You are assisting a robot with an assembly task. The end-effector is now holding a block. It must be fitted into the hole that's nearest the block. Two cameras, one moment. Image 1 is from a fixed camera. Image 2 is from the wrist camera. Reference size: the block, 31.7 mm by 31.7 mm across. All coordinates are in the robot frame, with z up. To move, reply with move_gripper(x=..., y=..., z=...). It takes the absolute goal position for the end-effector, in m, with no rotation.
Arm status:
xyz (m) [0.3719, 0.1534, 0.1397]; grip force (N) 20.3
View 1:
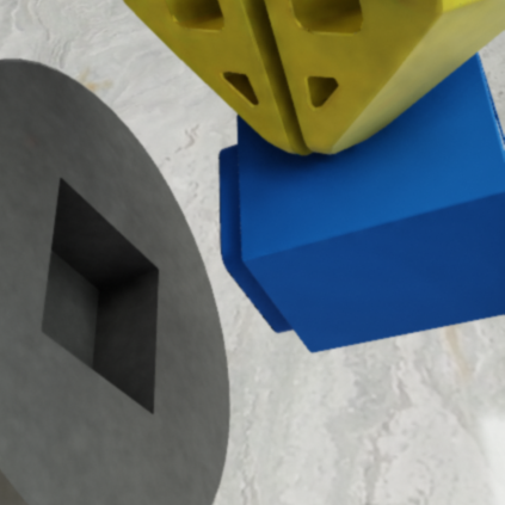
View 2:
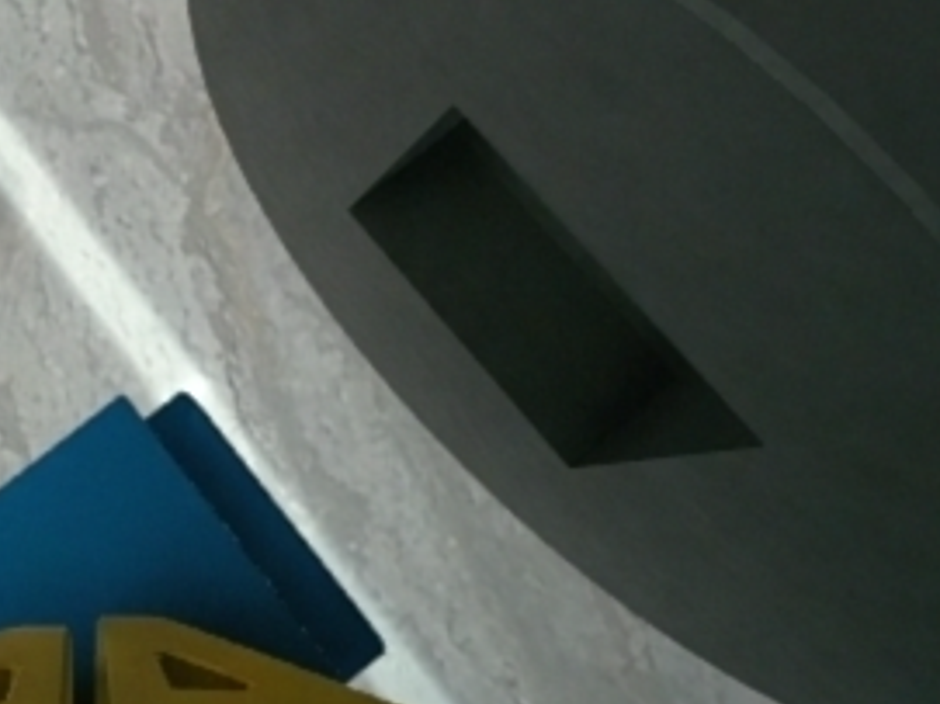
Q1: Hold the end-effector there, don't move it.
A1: move_gripper(x=0.3719, y=0.1534, z=0.1397)
